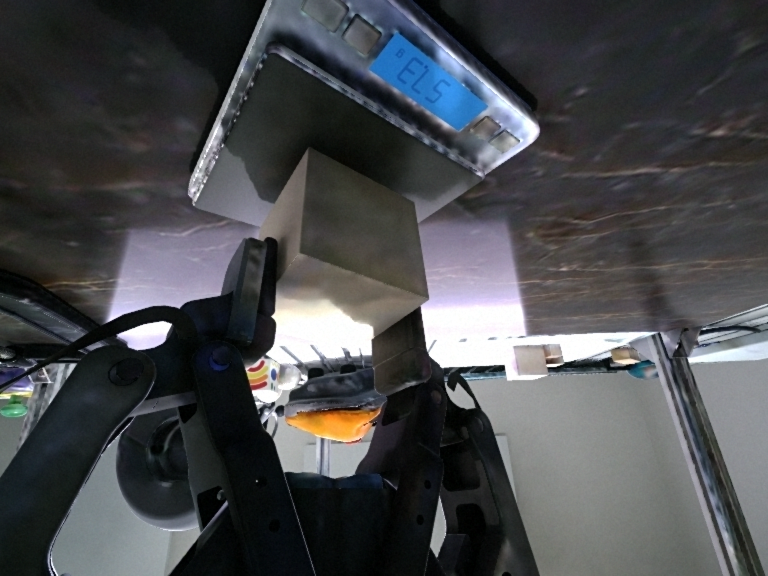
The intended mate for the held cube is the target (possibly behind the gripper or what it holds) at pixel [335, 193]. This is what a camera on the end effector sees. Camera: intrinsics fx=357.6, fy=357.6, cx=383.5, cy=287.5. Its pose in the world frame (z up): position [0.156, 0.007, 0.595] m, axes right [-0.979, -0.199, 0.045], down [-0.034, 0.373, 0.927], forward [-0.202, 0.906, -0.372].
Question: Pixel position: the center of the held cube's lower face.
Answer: (335, 214)
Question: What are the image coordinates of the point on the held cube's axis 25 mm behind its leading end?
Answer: (334, 259)
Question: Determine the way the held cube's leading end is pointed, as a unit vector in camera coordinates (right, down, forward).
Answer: [-0.06, -0.83, 0.55]
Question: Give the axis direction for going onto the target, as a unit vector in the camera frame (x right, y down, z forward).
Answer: [-0.04, -0.93, 0.37]
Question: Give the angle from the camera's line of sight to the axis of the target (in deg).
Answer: 53.3
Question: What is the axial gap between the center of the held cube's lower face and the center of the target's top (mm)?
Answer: 11.5
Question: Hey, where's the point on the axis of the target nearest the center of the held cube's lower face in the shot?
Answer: (335, 214)
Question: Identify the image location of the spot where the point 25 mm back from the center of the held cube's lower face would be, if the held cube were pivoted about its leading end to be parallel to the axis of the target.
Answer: (335, 265)
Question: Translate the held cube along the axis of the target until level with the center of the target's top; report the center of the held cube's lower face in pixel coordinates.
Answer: (335, 193)
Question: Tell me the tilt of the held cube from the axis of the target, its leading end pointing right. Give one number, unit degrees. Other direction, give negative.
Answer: 0.5
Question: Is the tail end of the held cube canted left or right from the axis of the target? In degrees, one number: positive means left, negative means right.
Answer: 0.5
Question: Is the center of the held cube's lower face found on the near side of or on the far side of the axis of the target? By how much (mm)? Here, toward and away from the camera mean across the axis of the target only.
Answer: 0.0 mm
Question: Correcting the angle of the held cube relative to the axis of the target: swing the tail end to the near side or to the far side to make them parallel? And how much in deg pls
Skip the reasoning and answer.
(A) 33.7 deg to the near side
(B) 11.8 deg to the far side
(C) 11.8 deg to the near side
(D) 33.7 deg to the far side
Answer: B
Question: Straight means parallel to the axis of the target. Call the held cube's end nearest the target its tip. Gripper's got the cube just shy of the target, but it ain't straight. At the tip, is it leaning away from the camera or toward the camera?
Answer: Away
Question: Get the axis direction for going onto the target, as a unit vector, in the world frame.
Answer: [0.00, 0.00, -1.00]
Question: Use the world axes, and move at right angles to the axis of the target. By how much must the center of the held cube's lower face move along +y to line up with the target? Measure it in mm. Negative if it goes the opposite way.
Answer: 0.0
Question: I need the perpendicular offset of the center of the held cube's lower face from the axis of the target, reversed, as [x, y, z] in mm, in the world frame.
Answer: [0.1, 0.0, 0.0]
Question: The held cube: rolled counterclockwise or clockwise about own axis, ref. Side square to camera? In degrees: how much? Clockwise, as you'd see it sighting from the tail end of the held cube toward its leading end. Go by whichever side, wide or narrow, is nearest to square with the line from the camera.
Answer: 28.5 deg clockwise
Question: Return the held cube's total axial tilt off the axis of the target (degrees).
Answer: 11.8
